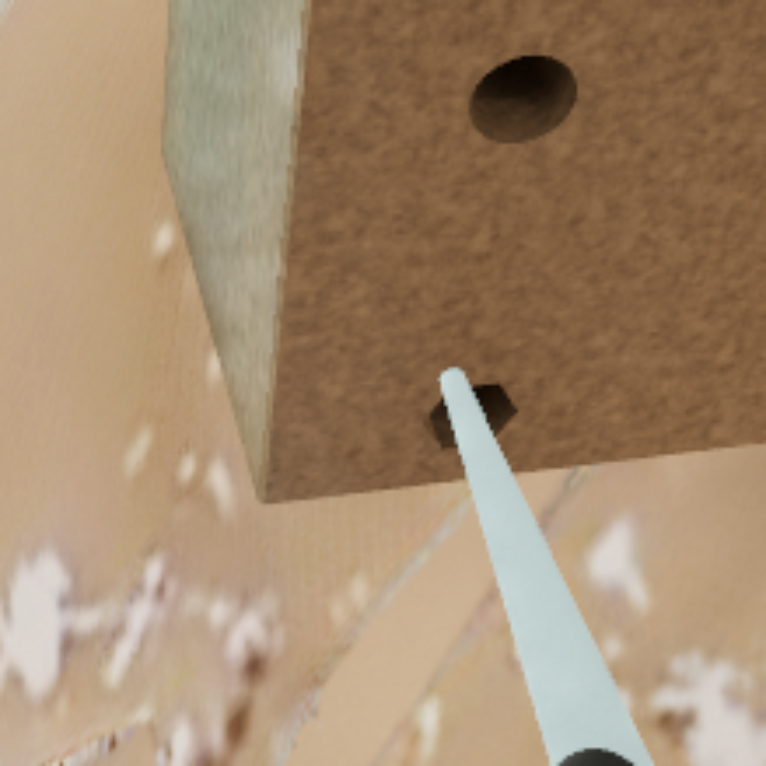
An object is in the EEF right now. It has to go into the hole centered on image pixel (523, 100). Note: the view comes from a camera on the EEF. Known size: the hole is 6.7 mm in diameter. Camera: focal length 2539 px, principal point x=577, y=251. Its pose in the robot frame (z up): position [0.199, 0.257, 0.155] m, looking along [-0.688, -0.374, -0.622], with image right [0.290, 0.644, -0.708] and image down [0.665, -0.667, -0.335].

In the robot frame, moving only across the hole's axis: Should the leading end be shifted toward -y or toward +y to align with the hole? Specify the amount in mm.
10.7 mm +y

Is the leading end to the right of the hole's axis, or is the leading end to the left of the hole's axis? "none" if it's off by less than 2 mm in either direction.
Left

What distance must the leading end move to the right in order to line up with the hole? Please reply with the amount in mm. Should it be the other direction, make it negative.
9.9

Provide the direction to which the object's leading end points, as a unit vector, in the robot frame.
[-1.00, -0.02, -0.01]

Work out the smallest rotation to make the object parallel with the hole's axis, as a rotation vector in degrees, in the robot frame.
[0, 0, -1]

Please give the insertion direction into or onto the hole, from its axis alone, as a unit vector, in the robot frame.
[-1.00, 0.00, 0.00]

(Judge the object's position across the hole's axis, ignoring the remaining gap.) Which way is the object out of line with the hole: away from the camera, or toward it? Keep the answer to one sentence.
It is out of line away from the camera.

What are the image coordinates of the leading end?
x=451, y=377

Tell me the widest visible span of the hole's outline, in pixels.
113

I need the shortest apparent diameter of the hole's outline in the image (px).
83

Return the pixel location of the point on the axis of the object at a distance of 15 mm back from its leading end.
x=526, y=573

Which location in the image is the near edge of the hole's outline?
x=508, y=60

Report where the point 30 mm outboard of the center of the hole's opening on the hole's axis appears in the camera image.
x=685, y=466

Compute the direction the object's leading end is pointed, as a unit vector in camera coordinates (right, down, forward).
[-0.30, -0.65, 0.70]

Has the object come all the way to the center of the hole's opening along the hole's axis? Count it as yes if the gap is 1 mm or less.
No

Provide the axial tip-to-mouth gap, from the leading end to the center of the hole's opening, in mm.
14.3

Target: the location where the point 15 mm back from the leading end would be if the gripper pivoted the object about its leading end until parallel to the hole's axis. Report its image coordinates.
x=524, y=577

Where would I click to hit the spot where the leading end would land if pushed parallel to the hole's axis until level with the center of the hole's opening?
x=391, y=212
